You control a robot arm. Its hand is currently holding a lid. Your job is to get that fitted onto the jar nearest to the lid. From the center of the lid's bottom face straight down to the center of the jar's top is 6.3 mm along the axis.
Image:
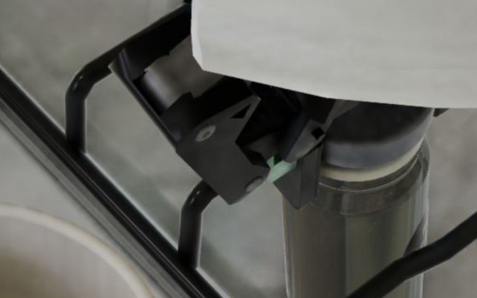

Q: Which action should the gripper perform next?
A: Swing the lid's upper end 4.3° left and 9.4° away from the camera, pivoting on its leading end. Then slide it straight on.
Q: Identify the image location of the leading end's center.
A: (355, 97)
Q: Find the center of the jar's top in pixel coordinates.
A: (354, 112)
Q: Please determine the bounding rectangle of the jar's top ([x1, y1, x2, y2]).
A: [284, 57, 424, 169]
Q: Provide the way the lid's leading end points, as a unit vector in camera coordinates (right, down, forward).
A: [-0.04, 0.45, 0.89]
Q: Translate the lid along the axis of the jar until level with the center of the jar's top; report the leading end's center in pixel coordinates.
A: (355, 111)
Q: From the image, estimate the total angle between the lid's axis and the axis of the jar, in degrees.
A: 10.3°
